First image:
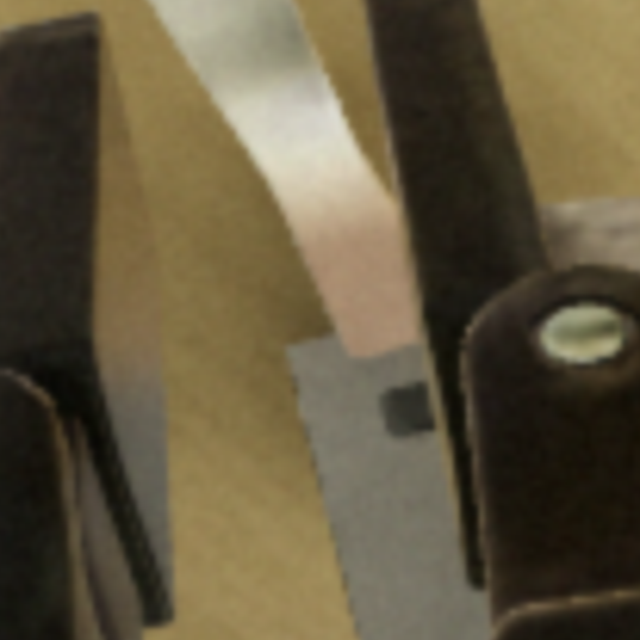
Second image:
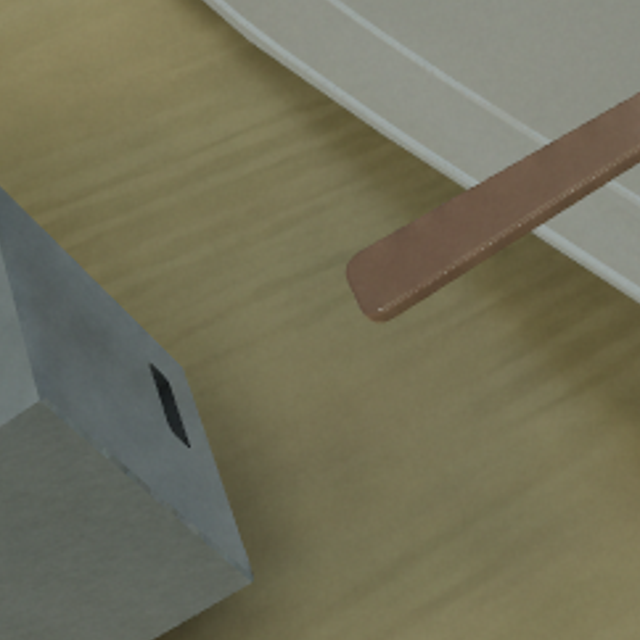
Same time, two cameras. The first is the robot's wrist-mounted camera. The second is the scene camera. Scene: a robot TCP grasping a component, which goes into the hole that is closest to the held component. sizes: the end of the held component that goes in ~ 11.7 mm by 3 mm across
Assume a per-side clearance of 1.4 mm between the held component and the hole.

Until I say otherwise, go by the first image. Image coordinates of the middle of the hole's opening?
[446, 400]

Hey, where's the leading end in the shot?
[405, 332]

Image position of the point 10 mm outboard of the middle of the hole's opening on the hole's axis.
[435, 384]

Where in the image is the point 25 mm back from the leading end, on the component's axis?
[371, 271]

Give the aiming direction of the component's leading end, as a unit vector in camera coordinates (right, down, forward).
[0.10, 0.45, 0.89]

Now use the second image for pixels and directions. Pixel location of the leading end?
[355, 297]

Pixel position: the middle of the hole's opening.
[169, 404]

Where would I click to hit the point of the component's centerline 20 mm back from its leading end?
[487, 217]

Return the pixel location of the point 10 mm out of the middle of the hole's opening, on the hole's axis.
[228, 367]

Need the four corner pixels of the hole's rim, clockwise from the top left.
[147, 359], [168, 379], [191, 450], [170, 430]

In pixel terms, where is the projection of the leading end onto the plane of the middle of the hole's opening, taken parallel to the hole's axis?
[176, 410]

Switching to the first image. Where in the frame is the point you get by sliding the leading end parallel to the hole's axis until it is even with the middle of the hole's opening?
[439, 384]

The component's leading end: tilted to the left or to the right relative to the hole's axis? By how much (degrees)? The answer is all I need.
0 degrees

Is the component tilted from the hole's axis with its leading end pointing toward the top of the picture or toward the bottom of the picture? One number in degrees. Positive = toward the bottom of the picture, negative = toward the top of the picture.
1

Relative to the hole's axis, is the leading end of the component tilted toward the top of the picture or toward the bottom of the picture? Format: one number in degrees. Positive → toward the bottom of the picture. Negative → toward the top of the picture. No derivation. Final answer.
1

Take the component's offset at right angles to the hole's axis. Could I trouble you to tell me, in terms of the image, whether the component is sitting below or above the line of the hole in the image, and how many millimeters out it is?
Above, 2 mm

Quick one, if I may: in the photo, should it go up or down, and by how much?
Down, 2 mm
